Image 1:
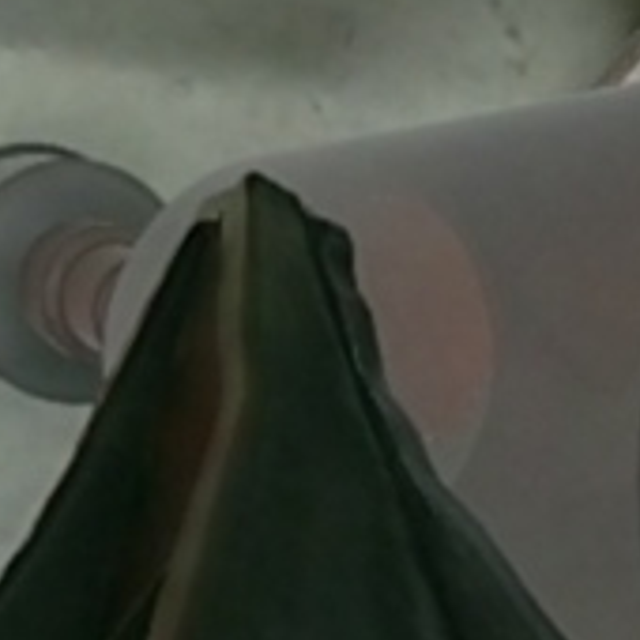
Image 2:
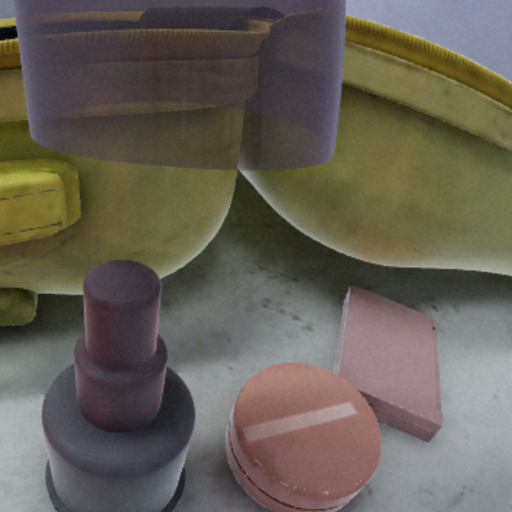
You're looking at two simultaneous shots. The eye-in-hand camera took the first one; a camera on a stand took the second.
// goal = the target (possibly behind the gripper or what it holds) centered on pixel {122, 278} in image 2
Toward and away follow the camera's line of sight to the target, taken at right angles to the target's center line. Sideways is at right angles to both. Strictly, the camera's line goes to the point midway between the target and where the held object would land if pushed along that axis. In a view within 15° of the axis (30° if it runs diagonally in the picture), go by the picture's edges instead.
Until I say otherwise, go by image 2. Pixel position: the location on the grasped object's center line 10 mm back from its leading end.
(181, 65)
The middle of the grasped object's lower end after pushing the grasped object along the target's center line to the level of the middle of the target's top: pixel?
(172, 276)
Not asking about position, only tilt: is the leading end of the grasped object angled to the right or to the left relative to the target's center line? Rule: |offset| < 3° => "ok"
ok
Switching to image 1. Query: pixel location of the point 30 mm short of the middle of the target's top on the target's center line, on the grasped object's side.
(225, 343)
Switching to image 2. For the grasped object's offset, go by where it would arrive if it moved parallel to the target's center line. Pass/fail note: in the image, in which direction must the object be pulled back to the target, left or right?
Left
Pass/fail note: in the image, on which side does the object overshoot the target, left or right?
Right
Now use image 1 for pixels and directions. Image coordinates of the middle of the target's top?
(150, 313)
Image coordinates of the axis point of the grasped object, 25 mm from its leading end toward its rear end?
(412, 376)
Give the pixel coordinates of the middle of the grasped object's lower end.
(310, 359)
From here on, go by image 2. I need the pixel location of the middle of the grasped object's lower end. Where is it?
(182, 124)
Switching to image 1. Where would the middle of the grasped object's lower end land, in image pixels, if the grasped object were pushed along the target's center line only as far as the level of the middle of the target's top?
(220, 328)
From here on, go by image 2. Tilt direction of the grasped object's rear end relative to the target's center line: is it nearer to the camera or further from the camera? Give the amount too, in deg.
4° further
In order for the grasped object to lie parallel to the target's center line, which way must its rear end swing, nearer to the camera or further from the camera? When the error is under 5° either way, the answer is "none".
none
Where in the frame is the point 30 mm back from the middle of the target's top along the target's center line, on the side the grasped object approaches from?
(120, 131)
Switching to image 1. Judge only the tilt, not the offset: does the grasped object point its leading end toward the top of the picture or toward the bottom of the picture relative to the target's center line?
down
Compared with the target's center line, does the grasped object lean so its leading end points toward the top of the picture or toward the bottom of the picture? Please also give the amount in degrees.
4° down
